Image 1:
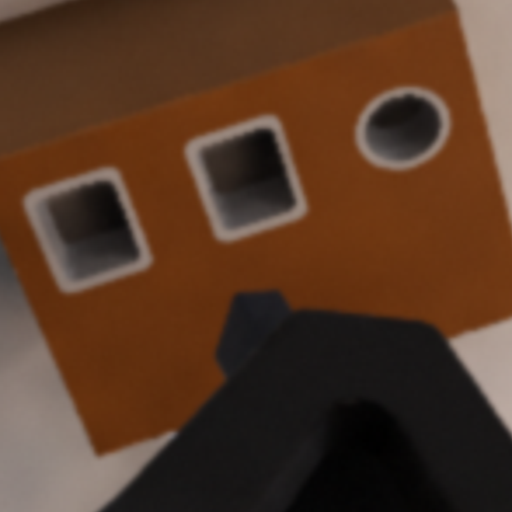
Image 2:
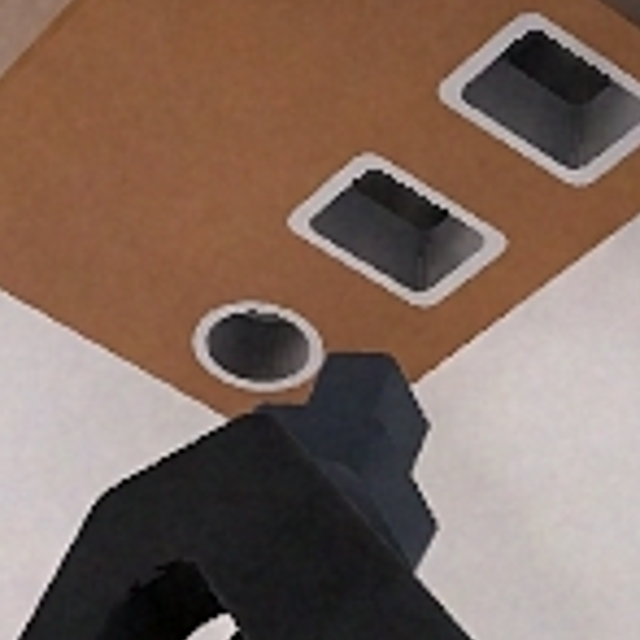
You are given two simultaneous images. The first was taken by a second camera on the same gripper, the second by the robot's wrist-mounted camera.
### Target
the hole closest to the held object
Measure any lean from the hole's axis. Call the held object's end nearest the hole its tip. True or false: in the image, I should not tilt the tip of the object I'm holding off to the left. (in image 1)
True

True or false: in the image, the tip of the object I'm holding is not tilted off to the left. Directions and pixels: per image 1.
False

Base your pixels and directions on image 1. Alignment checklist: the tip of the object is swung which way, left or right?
left

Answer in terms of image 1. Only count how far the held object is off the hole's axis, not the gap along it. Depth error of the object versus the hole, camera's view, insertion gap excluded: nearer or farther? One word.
farther

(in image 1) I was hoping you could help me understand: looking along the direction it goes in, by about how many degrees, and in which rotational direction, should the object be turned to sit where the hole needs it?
31° counterclockwise

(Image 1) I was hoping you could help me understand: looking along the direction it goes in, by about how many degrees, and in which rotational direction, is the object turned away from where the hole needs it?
31° clockwise

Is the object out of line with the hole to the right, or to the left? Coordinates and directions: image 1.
left

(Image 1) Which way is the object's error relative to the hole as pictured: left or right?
Left

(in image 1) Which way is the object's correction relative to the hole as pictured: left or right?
Right

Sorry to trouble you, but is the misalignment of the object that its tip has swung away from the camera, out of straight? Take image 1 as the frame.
No

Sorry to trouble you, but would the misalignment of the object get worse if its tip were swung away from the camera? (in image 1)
No

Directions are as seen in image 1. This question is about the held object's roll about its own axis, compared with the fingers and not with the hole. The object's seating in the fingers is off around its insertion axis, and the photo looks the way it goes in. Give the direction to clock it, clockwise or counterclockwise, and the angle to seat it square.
counterclockwise, 12°

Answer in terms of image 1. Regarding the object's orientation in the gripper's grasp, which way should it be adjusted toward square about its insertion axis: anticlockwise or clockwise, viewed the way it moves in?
Anticlockwise
